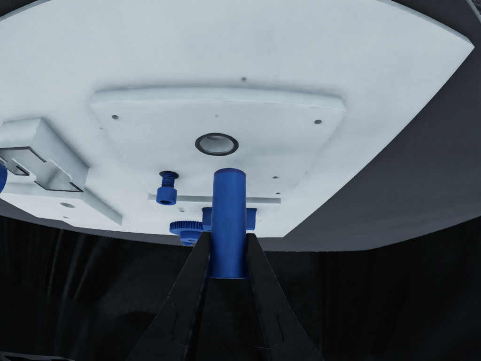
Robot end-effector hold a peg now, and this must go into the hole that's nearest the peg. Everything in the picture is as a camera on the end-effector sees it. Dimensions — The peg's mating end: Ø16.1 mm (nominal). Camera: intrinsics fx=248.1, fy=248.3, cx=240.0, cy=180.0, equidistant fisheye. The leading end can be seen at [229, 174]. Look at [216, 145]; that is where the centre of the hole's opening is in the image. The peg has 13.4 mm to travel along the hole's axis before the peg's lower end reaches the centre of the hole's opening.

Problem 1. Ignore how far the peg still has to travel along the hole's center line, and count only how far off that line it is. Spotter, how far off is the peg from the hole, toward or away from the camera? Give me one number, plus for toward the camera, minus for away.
-5.3 mm
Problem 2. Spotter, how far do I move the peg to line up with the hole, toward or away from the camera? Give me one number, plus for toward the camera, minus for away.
+5.3 mm
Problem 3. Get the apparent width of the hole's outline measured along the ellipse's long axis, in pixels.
34 px
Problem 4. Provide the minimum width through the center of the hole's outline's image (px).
18 px
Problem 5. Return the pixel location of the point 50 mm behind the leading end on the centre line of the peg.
[227, 278]
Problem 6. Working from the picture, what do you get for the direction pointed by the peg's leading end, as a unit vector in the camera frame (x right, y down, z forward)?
[0.01, -0.92, 0.40]
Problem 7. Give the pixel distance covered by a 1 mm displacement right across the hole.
2.0
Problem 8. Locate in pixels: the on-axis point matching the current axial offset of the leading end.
[215, 169]
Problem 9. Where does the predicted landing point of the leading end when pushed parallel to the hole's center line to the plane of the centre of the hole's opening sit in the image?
[230, 151]
